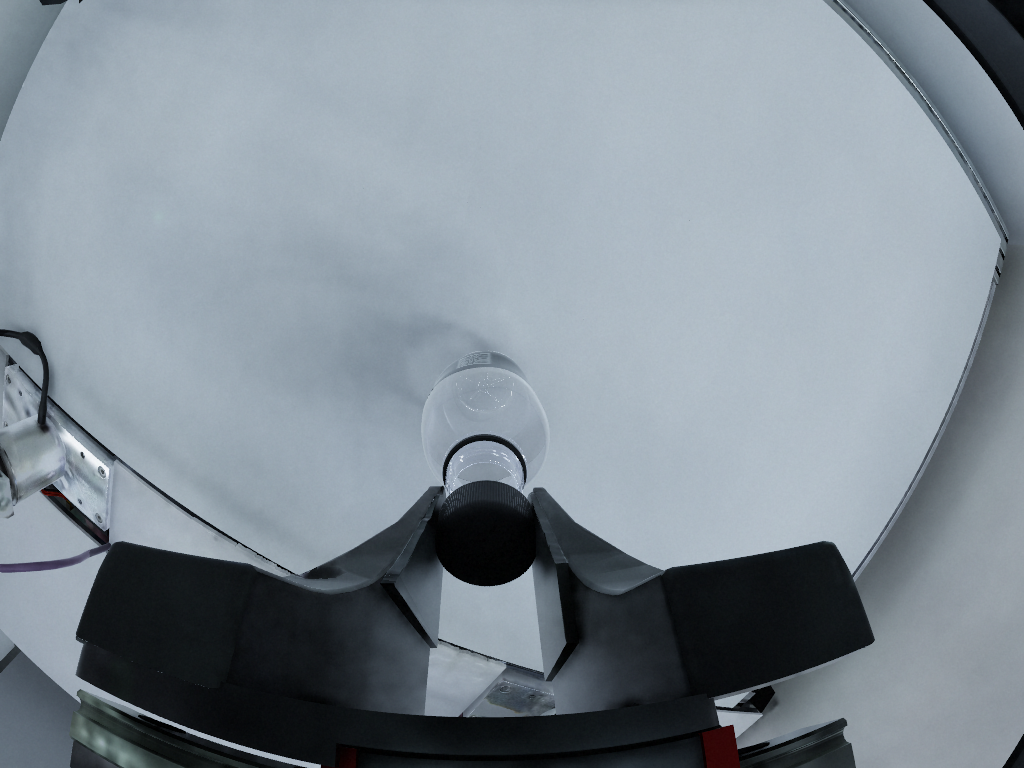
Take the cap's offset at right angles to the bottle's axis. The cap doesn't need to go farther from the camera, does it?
No, it doesn't.
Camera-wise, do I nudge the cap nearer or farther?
nearer
